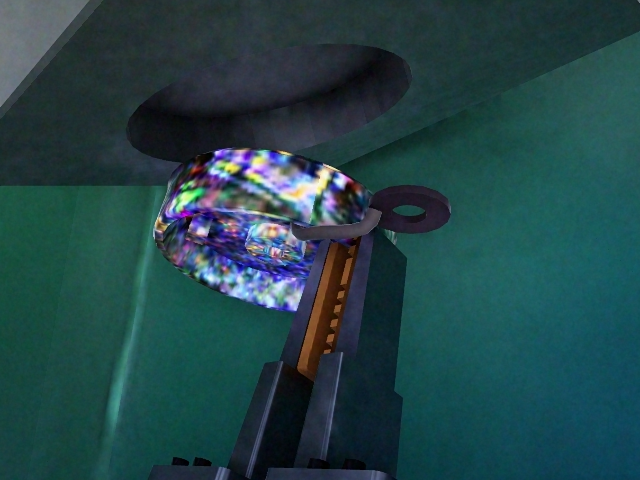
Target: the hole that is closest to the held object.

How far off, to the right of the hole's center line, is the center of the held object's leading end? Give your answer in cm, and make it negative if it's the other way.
-0.36
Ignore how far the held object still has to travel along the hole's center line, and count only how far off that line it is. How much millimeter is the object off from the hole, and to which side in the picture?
3.6 mm to the left
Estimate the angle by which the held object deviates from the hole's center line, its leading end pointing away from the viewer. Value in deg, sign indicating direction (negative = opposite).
+22
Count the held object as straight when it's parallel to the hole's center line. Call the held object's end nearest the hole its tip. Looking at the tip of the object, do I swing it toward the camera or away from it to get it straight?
Toward
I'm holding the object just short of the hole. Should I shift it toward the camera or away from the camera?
I should shift it toward the camera.
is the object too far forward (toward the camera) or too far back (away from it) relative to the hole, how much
too far back, 33.3 mm
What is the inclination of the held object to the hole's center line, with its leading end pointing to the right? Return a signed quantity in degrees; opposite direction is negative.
+24
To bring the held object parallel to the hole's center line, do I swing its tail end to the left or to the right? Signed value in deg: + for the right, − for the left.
+24
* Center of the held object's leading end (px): [283, 214]
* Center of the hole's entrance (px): [273, 116]
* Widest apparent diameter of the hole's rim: 293 px
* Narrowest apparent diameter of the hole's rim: 104 px
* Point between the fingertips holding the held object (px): [362, 251]
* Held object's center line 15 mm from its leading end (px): [273, 255]
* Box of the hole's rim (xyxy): [126, 43, 411, 163]
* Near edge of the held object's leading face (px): [287, 148]
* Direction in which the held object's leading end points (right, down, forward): [0.19, -0.87, 0.45]
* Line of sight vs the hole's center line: 70 degrees
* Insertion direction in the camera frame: [-0.23, -0.97, 0.11]
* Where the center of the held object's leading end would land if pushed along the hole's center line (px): [269, 152]
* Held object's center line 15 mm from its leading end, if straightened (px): [293, 259]
